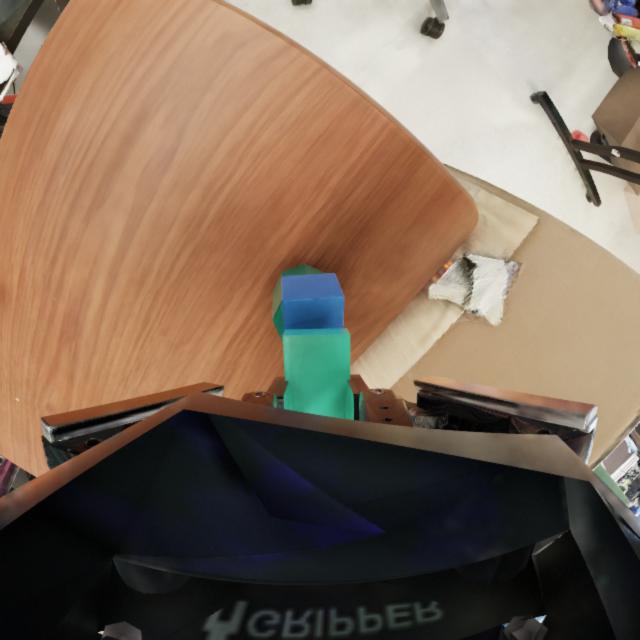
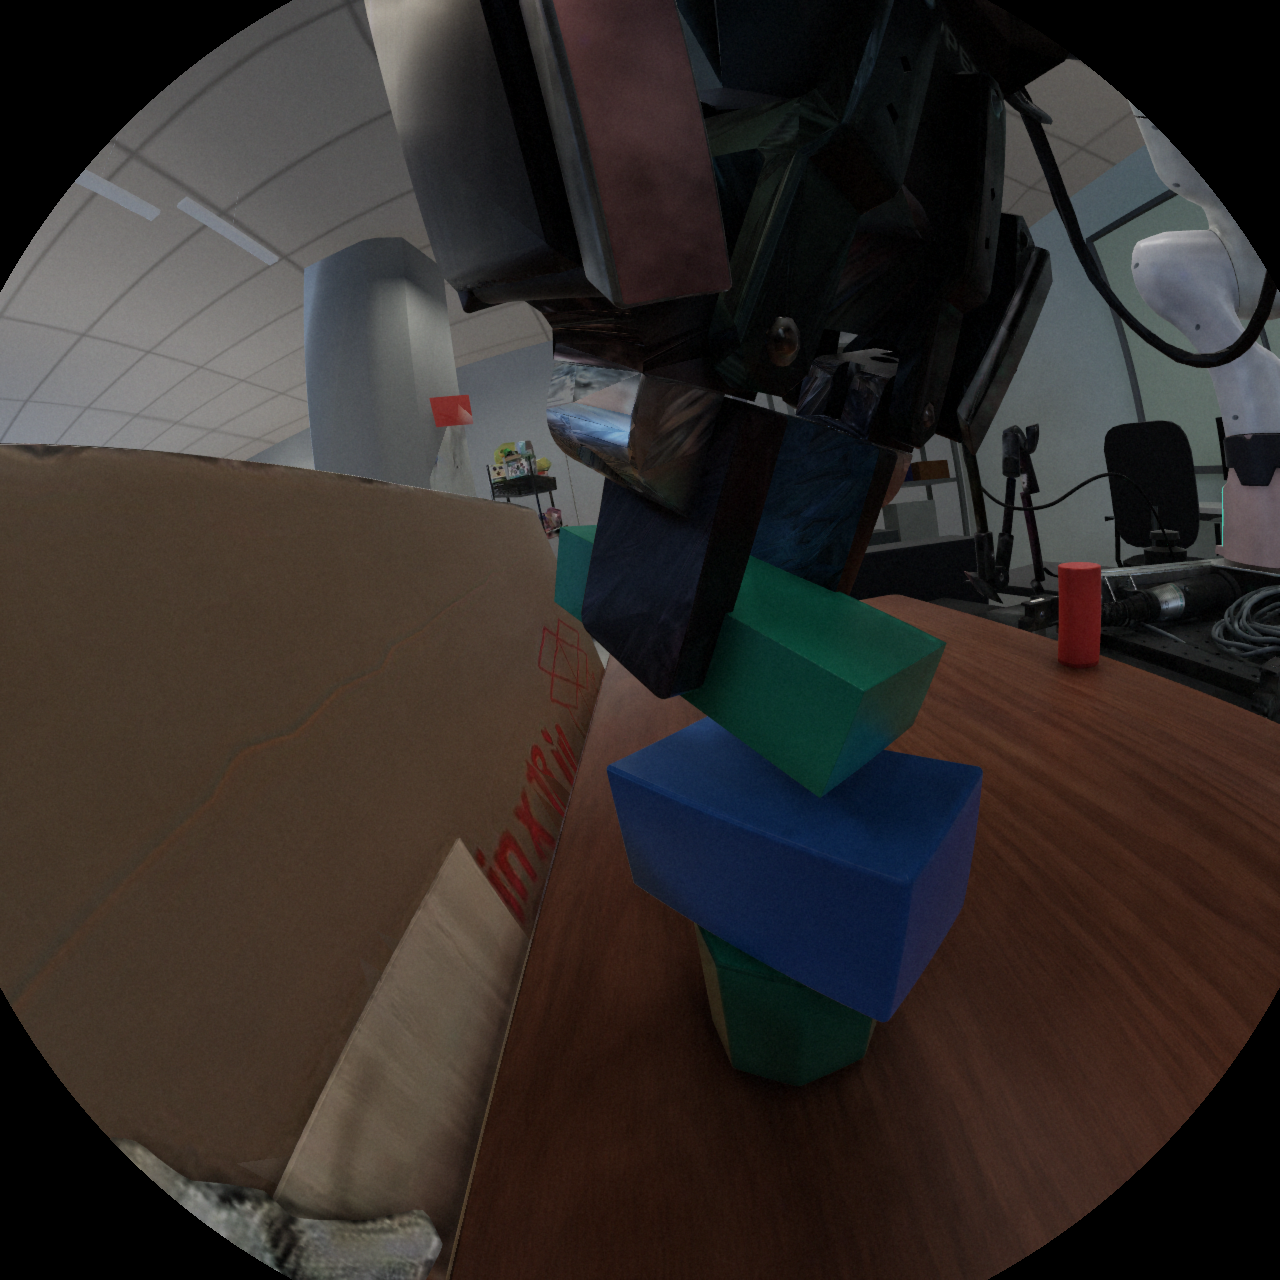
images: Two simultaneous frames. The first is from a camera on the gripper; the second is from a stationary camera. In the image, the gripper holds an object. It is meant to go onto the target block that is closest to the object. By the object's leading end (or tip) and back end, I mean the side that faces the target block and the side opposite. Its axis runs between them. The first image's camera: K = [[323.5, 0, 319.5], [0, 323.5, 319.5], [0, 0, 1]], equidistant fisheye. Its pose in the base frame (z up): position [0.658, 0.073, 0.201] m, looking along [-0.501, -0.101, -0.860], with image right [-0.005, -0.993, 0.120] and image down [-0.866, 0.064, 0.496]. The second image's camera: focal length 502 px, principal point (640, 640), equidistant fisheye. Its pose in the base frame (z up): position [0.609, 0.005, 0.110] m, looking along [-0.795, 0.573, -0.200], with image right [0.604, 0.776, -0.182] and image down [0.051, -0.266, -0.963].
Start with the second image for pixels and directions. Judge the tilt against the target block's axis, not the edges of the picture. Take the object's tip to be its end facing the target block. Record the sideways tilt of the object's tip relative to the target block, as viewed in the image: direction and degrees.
Left, 20°
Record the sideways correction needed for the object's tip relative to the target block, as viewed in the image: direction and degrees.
Right, 20°
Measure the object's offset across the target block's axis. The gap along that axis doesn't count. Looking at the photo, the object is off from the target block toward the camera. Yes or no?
No
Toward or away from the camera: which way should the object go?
Toward the camera
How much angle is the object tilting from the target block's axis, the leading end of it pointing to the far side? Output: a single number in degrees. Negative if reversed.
11
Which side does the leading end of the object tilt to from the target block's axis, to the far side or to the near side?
Far side
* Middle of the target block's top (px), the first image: (314, 351)
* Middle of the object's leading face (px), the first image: (317, 391)
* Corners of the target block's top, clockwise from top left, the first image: (281, 299), (345, 295), (341, 392), (288, 397)
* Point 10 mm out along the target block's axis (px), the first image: (316, 363)
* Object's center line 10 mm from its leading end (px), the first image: (317, 399)
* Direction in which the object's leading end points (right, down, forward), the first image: [-0.01, -0.14, 0.99]
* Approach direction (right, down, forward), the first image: [-0.12, -0.50, 0.86]
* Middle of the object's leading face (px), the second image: (719, 658)
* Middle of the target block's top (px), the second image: (779, 771)
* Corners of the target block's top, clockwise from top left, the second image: (601, 764), (711, 710), (987, 764), (910, 885)
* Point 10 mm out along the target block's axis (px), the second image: (774, 714)
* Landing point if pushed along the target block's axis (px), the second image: (733, 756)
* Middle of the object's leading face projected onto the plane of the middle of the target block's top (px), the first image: (313, 368)
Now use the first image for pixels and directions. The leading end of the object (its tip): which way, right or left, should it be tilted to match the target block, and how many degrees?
Left, 3°
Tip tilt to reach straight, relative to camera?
23° toward the camera.
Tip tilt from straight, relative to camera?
23° away from the camera.
